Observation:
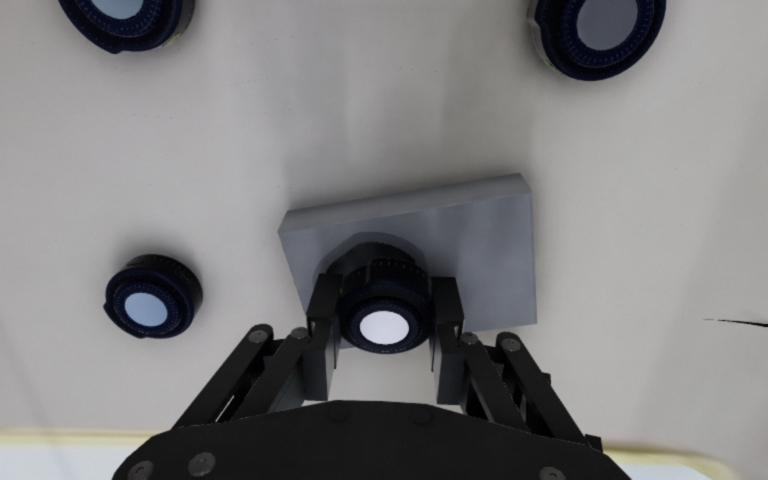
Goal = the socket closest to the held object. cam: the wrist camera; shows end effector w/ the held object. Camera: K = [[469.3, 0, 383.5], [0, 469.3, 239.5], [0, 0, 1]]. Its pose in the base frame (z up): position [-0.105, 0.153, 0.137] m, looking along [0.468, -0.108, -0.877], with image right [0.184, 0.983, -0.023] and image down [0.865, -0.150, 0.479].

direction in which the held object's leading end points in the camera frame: [0.04, -0.61, 0.79]
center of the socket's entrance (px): [373, 287]
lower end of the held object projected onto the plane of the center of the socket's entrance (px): [386, 286]

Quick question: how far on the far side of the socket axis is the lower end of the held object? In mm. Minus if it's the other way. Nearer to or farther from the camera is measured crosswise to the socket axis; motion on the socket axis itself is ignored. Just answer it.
-0.6

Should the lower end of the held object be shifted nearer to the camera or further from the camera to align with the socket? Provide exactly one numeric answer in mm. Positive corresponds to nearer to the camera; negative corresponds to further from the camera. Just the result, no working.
-0.6
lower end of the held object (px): [386, 295]

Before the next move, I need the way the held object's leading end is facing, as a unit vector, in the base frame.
[-0.15, 0.04, -0.99]

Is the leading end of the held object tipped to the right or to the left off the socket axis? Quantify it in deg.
0°

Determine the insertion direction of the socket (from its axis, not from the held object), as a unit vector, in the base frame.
[0.00, 0.00, -1.00]

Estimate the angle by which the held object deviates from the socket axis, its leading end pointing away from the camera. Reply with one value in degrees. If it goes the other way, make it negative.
-9

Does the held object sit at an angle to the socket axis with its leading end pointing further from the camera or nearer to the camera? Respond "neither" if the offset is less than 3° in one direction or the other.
nearer
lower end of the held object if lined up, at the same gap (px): [372, 296]

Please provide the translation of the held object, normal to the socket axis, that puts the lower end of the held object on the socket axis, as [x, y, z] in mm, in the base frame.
[-0.4, -4.3, 0.0]
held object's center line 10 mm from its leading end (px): [385, 320]
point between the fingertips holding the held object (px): [385, 303]

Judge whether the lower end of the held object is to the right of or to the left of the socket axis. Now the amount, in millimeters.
4.3 mm right

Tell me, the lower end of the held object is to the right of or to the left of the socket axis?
right
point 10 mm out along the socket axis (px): [371, 306]
